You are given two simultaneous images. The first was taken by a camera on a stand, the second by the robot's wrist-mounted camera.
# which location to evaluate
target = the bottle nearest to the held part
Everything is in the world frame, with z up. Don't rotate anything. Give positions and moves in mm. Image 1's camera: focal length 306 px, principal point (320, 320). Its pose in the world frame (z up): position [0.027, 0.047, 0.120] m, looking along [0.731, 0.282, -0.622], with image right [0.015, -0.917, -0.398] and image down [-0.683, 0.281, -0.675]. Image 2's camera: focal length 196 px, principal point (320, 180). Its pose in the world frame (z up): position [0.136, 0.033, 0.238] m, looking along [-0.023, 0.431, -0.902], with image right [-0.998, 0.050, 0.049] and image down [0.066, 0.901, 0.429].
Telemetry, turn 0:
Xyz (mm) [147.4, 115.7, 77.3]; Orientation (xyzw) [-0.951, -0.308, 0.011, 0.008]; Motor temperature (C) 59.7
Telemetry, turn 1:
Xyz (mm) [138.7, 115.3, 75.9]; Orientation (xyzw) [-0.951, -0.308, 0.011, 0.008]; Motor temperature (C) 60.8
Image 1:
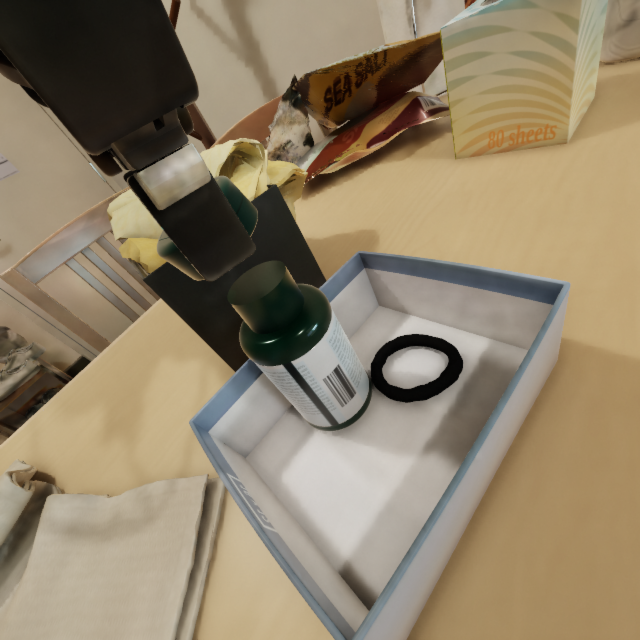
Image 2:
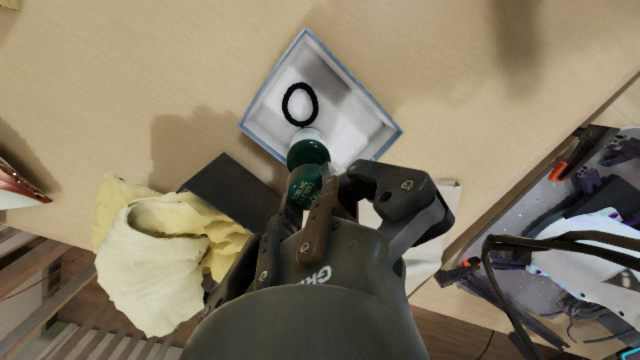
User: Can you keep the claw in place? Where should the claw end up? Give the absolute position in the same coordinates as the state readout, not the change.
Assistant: [138.7, 115.3, 75.9]
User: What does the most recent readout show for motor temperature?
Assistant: 60.8 C
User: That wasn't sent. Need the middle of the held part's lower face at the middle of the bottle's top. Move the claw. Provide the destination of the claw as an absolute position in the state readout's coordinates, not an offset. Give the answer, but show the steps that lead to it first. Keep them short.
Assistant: Now at [138.7, 115.3, 75.9]
Move by [-0.1, -1.9, -22.4]
x: 138.7 - 0.1 = 138.6
y: 115.3 - 1.9 = 113.4
z: 75.9 - 22.4 = 53.5
So: [138.6, 113.4, 53.5]
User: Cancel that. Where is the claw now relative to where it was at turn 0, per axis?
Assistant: [-8.7, -0.4, -1.4]
